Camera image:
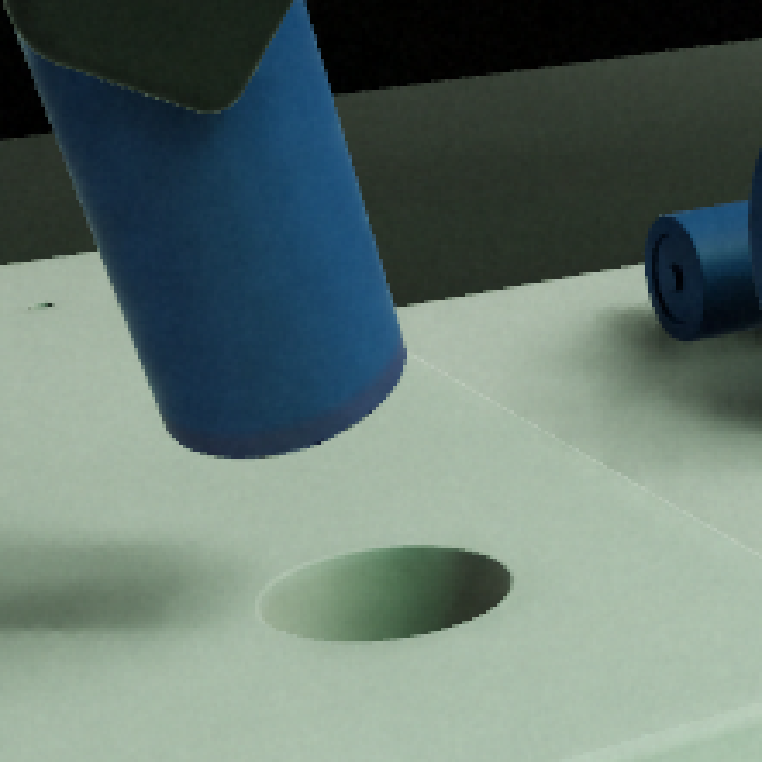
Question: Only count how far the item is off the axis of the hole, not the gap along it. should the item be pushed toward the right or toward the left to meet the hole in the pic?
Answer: toward the right

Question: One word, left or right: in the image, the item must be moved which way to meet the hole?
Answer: right

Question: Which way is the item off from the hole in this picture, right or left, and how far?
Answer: Left, 5.1 mm

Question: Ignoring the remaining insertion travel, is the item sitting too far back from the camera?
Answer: No.

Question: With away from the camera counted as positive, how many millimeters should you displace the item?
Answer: 3.0 mm

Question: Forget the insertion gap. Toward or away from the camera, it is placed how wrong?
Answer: Too much toward the camera

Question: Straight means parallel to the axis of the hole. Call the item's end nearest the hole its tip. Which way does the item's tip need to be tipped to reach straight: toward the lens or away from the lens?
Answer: Toward the lens, by 17°.

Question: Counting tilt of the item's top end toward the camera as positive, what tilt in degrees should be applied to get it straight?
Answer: -17°

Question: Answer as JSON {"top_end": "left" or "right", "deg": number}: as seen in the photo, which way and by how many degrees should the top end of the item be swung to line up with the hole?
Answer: {"top_end": "right", "deg": 10}
